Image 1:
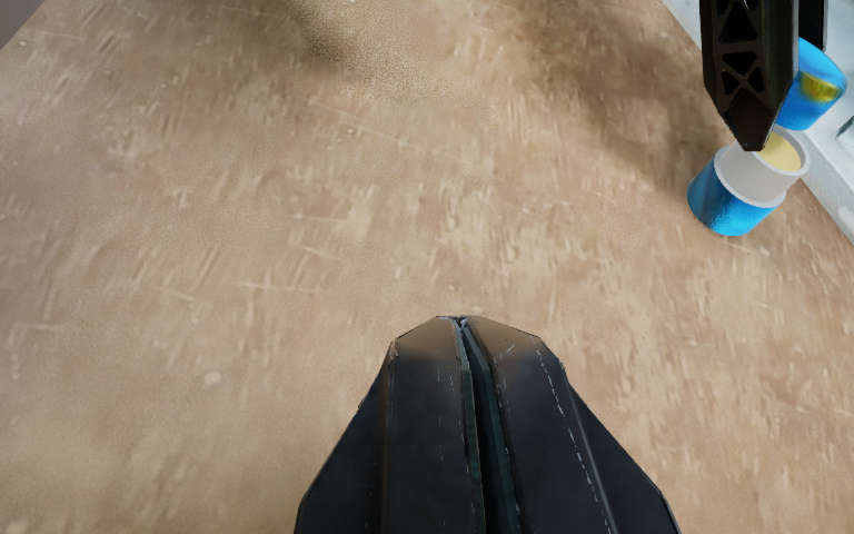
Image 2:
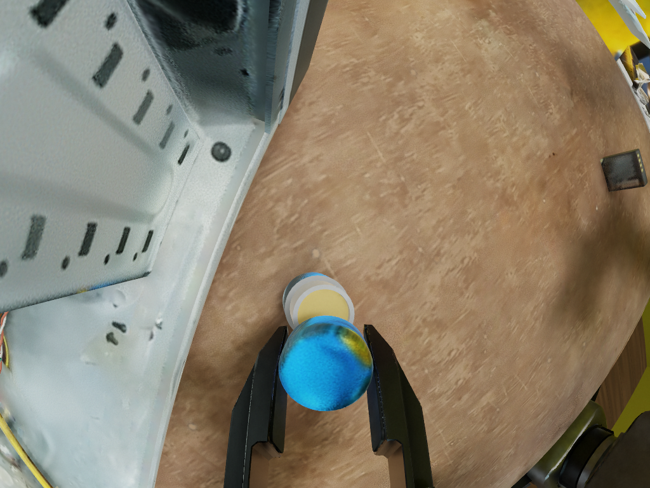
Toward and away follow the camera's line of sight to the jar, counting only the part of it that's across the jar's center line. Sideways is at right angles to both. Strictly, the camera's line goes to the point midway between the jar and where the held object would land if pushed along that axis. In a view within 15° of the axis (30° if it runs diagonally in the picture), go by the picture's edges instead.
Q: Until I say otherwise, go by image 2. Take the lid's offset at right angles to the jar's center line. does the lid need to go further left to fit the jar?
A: no
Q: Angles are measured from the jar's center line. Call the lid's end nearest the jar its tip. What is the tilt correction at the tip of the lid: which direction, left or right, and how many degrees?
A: Left, 11°
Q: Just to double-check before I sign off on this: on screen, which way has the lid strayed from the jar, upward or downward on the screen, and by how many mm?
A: Downward, 13.8 mm
